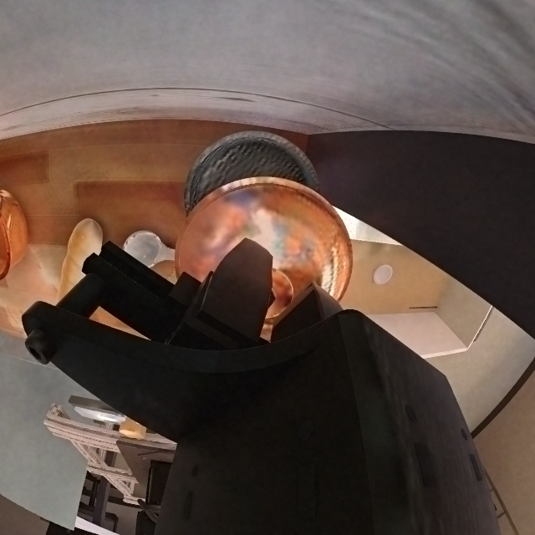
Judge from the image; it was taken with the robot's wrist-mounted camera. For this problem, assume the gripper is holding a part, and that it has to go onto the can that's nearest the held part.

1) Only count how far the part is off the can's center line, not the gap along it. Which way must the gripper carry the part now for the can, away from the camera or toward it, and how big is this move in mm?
Toward the camera, 28.5 mm.
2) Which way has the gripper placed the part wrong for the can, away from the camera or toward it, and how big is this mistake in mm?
Away from the camera, 28.5 mm.
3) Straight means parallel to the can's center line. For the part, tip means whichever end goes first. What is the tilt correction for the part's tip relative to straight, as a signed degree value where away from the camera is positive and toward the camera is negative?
-4°
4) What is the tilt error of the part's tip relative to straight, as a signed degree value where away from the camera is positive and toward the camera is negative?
+4°
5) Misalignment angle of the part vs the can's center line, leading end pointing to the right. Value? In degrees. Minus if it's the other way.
4
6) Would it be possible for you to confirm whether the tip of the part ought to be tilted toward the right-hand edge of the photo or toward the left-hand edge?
It ought to be tilted toward the left-hand edge.
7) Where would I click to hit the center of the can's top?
[253, 200]
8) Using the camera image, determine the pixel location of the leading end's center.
[264, 269]
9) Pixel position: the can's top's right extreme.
[320, 185]
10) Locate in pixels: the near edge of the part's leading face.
[241, 179]
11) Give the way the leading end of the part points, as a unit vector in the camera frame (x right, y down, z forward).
[-0.03, -0.40, 0.91]
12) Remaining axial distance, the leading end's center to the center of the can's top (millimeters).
Unclear when looking along the axis: roughly 14 to 28 mm. A side view would help.
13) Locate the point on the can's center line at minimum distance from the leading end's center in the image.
[255, 209]
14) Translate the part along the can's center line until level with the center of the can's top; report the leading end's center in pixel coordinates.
[260, 254]
